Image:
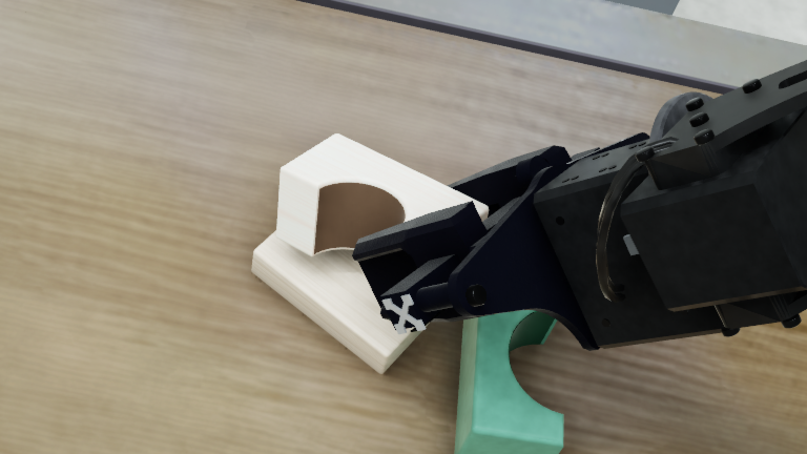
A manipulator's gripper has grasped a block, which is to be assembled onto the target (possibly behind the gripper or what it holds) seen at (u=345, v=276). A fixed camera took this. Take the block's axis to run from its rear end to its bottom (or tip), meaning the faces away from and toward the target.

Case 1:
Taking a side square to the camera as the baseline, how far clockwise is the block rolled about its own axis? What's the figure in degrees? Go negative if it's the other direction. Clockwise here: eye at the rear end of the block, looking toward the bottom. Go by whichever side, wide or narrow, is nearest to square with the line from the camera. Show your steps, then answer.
Across its bottom, its midline runs from x=303, y=220 to x=453, y=299
Square to the camera, that would run from x=283, y=246 to x=467, y=270
So it's rolled about 31° clockwise
Answer: 31
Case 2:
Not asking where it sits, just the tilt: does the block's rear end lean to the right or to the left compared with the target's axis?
left
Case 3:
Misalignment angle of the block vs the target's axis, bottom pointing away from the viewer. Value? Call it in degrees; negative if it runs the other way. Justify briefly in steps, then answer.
If it were straight, the block would be seen about 33° from end-on
It's seen about 52° from end-on
Its rear end leans 52 - 33 = 19° away from the viewer, so its bottom points toward the viewer
Answer: -19
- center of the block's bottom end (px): x=375, y=258
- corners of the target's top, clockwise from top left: x=251, y=250, x=306, y=200, x=440, y=301, x=387, y=358
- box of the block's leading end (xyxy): [276, 202, 476, 322]
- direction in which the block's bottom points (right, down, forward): [-0.12, 0.80, 0.59]
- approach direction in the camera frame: [-0.17, 0.55, 0.82]
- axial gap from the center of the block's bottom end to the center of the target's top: 12.9 mm
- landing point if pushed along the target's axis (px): x=370, y=279
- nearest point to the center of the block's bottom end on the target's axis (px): x=350, y=255
